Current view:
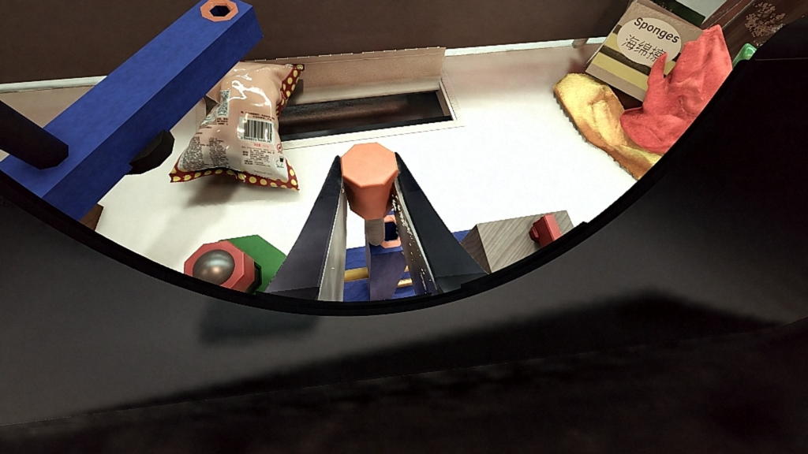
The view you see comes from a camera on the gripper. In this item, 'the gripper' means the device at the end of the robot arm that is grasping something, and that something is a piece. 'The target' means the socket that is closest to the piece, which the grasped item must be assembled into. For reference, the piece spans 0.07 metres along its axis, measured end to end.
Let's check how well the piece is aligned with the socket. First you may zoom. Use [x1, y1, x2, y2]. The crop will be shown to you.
[310, 170, 410, 270]
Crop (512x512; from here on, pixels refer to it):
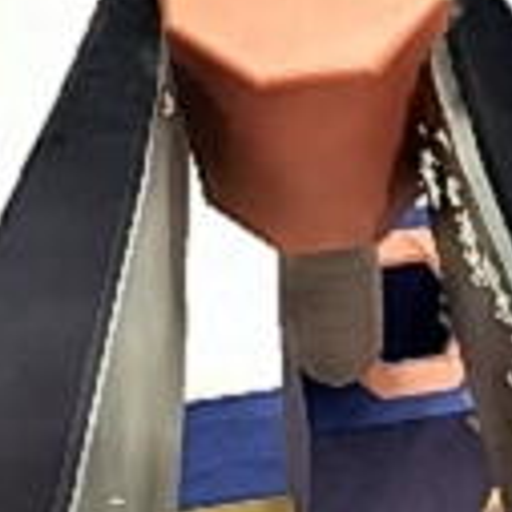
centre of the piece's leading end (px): (338, 359)
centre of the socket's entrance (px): (404, 311)
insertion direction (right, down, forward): [-0.11, 0.37, 0.92]
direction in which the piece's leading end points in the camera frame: [-0.05, 0.44, 0.90]
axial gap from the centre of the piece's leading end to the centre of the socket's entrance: 0.7 mm
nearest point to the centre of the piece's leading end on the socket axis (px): (404, 308)
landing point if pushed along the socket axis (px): (338, 361)
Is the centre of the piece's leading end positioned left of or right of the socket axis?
left
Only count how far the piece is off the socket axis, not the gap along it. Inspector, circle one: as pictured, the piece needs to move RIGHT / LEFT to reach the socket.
Right
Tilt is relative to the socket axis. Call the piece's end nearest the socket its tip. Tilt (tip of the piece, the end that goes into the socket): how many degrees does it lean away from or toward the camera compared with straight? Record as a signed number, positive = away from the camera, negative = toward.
-4°
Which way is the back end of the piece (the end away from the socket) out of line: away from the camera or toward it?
Away from the camera
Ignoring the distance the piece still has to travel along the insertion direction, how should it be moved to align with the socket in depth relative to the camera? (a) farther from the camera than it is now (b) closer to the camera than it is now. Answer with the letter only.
a
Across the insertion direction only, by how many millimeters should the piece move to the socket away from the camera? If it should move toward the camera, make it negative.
+7.0 mm
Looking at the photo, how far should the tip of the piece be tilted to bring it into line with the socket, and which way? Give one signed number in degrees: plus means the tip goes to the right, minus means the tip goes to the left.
-4°
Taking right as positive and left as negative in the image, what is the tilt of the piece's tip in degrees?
4°
